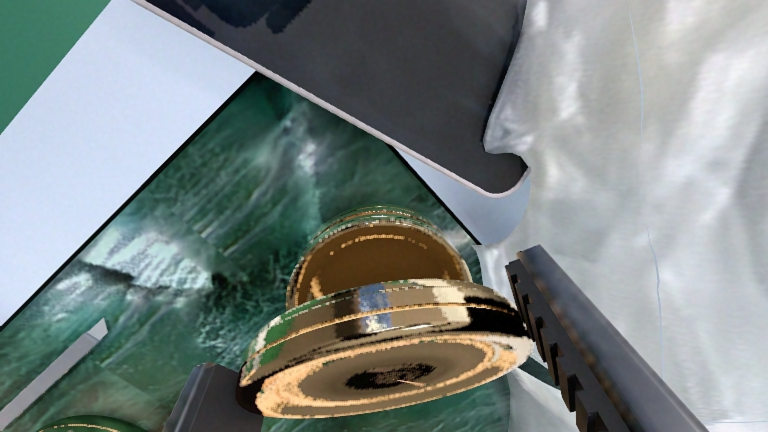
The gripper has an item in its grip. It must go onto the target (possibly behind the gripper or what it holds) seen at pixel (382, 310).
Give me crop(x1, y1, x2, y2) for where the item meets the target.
crop(180, 42, 570, 432)
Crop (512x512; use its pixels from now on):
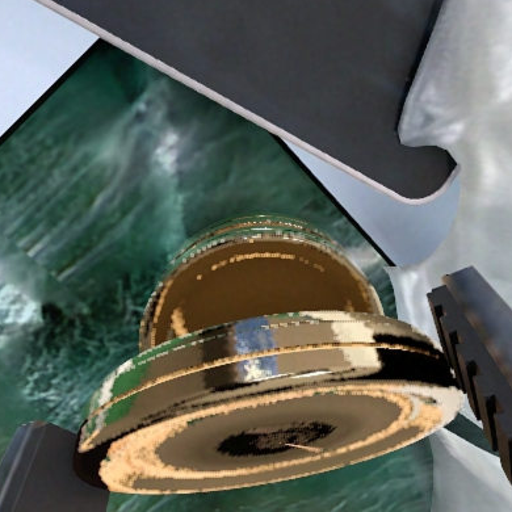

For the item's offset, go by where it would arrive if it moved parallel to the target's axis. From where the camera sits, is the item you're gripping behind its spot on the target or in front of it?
In front

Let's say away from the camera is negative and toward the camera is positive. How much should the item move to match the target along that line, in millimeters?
-8 mm

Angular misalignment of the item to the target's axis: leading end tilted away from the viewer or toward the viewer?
toward

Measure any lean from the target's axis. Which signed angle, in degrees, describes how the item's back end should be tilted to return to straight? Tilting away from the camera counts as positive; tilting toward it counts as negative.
-29°
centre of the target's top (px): (265, 352)
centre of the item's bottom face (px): (270, 396)
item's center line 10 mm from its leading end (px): (278, 448)
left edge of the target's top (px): (139, 365)
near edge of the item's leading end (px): (271, 313)
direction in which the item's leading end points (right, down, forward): [-0.15, -0.72, 0.68]
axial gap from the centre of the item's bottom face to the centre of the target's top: 25 mm
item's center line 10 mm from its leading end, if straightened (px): (274, 435)
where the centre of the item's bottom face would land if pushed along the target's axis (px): (264, 330)
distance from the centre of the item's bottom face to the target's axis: 8 mm
